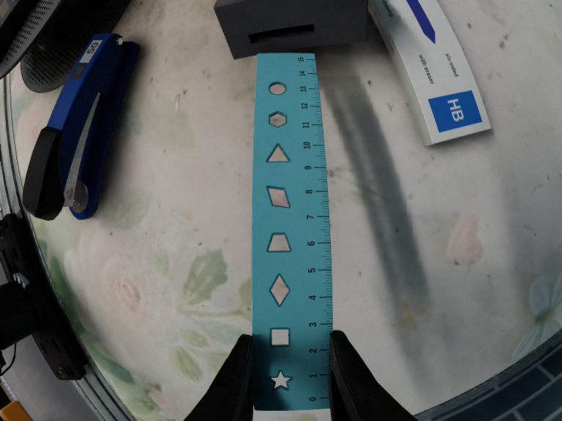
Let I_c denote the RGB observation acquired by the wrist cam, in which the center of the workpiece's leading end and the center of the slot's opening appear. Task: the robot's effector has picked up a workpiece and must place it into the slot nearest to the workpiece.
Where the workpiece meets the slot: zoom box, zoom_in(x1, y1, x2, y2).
zoom_in(140, 0, 420, 280)
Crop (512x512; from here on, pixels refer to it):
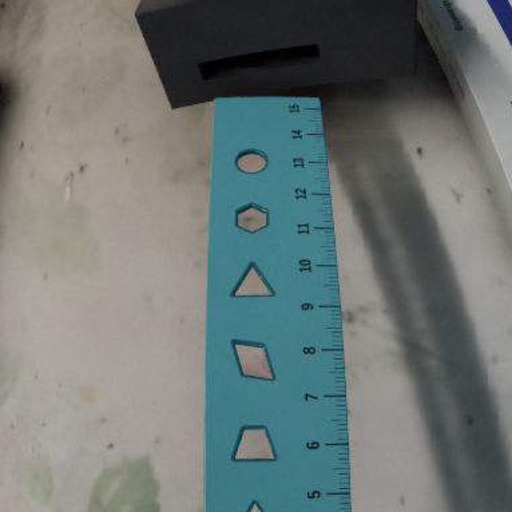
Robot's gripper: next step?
Swing the workpiece's back end 10° toward the camera, pivoting on its leading end. Roll it 11° counterclockwise, as seen from its back end. Move the workpiece 1.7 mm left and 8.2 mm toward the camera. Then push it straight in.
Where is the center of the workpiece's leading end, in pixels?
(267,98)
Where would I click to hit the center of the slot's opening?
(259,61)
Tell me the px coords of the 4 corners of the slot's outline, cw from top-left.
(197,63), (318,43), (321,62), (203,81)
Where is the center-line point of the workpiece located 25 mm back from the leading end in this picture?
(269,164)
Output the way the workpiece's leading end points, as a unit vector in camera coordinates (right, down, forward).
[-0.01, -0.97, 0.25]
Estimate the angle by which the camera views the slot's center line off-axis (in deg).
29
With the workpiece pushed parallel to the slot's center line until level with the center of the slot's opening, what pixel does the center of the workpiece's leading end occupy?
(266,84)
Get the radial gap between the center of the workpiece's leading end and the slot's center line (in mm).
8.4
